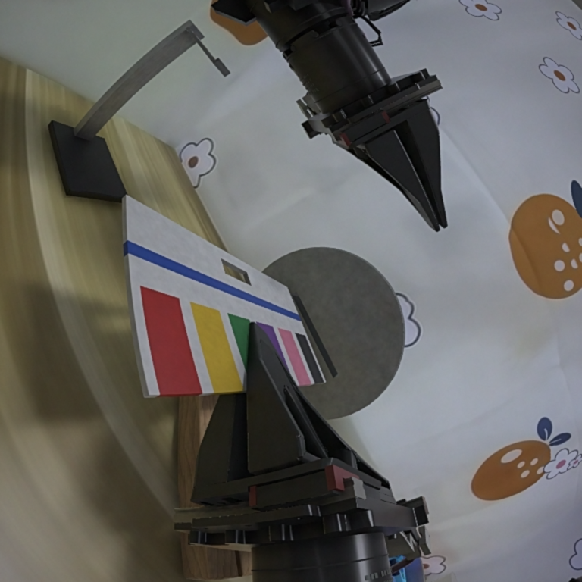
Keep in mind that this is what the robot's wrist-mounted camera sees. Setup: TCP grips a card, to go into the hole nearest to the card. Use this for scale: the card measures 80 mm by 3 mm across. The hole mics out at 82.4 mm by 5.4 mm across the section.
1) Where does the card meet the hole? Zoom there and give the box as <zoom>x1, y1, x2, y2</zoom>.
<zoom>80, 200, 410, 530</zoom>
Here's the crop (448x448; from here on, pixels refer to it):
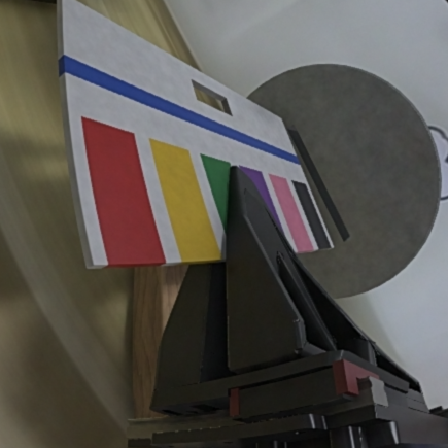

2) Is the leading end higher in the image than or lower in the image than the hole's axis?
Higher

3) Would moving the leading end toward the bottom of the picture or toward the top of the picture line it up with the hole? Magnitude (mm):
Down, 2.4 mm

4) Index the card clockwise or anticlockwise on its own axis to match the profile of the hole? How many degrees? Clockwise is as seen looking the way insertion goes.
Anticlockwise, 1°

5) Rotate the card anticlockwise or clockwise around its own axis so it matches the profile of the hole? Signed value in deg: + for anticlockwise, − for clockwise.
1

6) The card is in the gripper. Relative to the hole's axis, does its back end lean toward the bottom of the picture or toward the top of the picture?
Up

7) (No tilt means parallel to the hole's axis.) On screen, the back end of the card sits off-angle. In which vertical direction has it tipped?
Up

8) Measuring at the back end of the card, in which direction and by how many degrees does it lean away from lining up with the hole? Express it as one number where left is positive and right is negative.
+6°

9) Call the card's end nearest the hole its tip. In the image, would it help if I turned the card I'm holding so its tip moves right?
No

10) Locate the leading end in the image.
(304, 181)

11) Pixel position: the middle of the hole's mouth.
(318, 182)

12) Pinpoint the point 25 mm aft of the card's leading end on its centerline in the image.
(284, 175)

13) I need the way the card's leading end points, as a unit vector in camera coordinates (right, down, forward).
[0.42, 0.24, 0.88]

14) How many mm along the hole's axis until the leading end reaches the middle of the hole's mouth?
Unclear at this size: about 26 to 54 mm. A closer look would settle it.

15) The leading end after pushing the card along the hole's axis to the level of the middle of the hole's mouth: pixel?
(320, 178)

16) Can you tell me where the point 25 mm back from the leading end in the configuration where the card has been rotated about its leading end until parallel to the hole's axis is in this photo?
(289, 182)

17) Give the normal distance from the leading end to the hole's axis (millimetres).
2.8 mm
